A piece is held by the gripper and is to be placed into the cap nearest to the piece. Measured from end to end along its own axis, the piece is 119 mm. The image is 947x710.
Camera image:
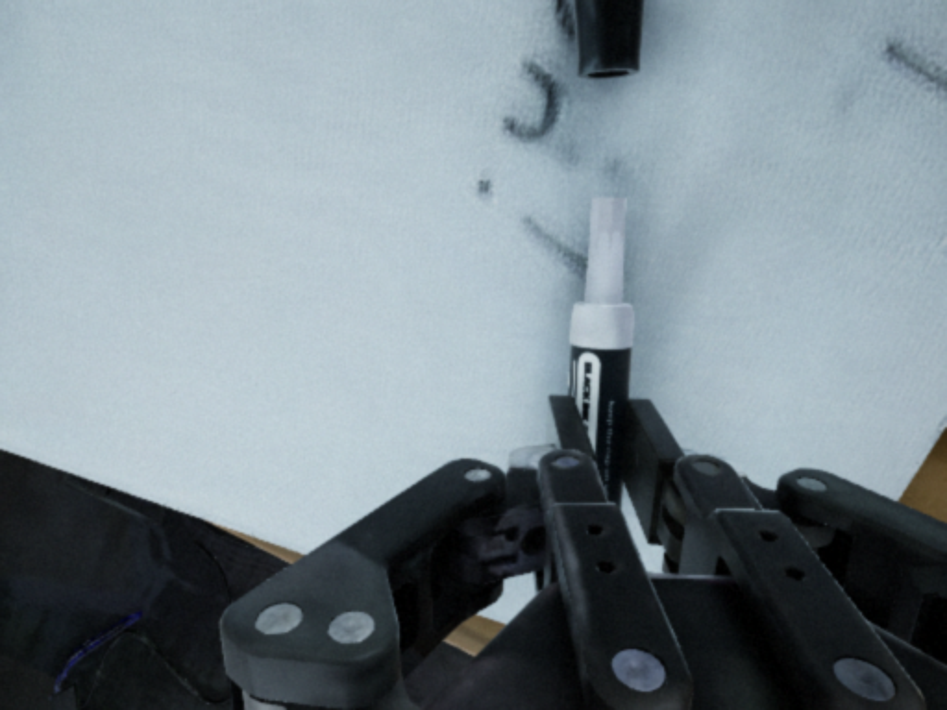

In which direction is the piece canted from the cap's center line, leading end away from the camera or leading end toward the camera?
Away
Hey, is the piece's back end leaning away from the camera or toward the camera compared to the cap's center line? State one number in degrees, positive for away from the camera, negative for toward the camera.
-6
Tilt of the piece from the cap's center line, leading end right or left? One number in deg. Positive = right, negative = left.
2
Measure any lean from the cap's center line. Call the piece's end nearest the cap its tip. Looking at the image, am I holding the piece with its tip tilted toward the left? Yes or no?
No
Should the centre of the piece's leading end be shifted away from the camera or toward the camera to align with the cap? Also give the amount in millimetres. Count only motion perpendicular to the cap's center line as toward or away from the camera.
Can't tell exactly from this view: somewhere between 0.0 mm and 13.0 mm away. A closer look or another angle would help.
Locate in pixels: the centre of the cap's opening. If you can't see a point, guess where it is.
(608, 74)
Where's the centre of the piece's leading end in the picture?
(609, 198)
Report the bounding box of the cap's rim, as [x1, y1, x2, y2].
[587, 70, 629, 77]
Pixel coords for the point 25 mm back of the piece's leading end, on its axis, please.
(603, 294)
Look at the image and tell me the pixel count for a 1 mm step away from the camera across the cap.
0.6
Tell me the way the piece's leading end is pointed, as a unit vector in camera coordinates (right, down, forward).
[0.02, -0.98, -0.18]
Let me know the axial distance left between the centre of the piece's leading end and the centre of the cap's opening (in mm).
30.3
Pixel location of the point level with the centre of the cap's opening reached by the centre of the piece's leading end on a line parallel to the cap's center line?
(612, 72)
